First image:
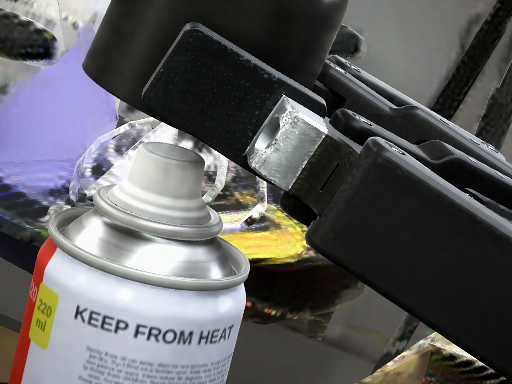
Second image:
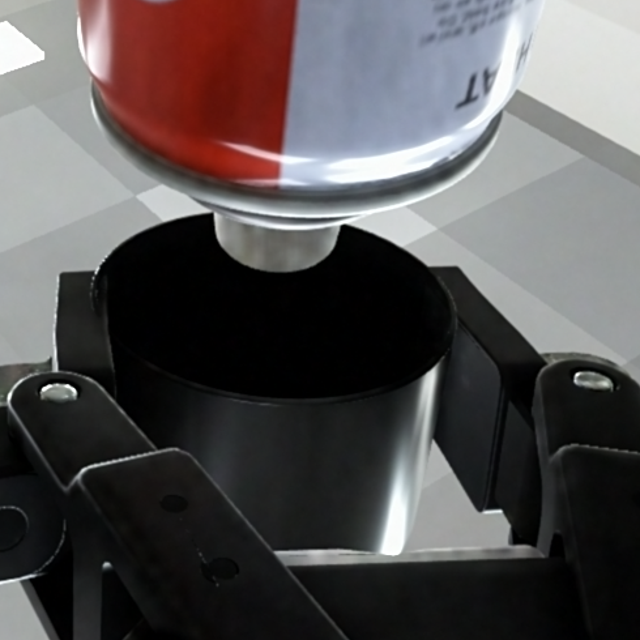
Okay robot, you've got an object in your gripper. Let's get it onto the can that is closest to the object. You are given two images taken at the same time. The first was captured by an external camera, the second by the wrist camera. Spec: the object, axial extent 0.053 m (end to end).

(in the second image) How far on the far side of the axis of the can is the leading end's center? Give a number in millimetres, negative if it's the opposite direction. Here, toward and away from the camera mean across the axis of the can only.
0.0

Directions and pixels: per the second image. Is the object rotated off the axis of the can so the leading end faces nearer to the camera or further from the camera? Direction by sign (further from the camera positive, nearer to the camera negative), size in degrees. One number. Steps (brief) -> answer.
Leading end at (269,291)
30 mm back along its center line: (255,448)
If it were straight, that would be at (255,423)
The difference has a component of 27.1 px nearer to the camera
At about 4.75 px/mm, that's 27.1 / 4.75 = 5.7 mm
Its back end leans asin(5.7 / 30) = 11° that way, so its leading end points further from the camera
=> 11

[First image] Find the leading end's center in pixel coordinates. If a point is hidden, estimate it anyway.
(182,109)

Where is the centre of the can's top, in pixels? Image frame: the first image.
(172,151)

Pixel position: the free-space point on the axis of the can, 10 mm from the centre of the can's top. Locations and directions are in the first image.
(181,112)

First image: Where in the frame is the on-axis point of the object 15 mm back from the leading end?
(208,53)

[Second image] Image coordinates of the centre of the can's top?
(275,235)

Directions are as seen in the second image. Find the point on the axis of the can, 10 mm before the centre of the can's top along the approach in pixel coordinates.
(270,288)

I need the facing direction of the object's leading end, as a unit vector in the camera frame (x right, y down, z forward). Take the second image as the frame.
[-0.02, -0.87, -0.50]

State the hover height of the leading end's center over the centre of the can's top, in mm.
10.7

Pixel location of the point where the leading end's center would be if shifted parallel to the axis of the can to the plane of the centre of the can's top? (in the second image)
(275,235)

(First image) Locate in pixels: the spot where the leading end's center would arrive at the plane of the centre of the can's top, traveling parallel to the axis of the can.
(172,151)

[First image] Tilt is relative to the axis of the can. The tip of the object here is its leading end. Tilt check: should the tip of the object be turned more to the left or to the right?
right

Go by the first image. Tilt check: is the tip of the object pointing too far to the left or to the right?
left
